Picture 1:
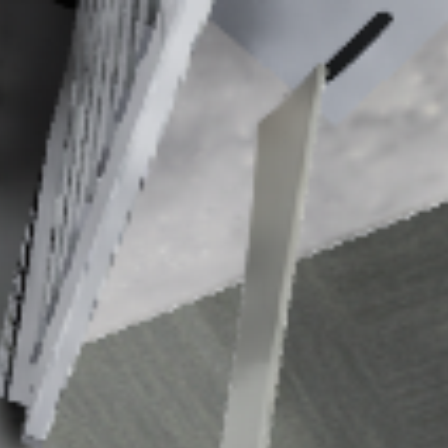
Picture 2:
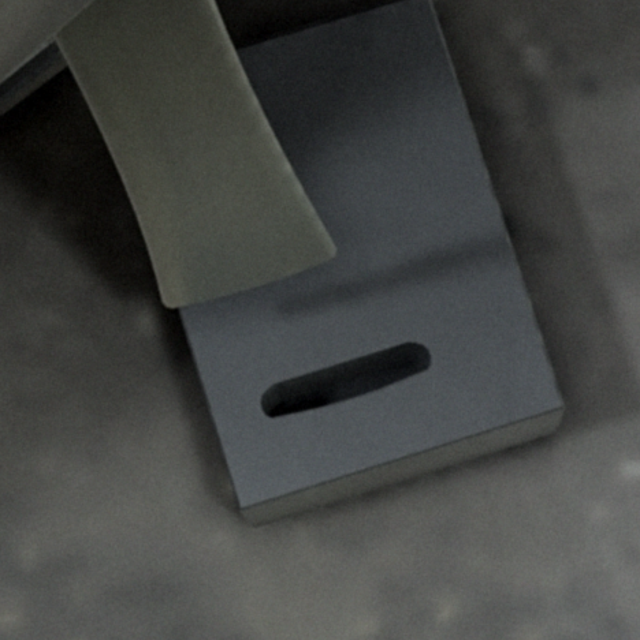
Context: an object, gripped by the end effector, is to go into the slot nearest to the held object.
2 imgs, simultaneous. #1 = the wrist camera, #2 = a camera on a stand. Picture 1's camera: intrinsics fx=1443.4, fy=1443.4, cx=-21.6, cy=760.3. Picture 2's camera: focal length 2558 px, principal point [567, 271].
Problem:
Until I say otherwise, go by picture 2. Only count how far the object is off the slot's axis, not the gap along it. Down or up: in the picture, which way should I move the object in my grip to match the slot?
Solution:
down

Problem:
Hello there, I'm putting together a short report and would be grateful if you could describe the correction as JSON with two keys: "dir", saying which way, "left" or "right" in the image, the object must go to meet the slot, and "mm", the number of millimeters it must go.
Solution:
{"dir": "right", "mm": 7.2}
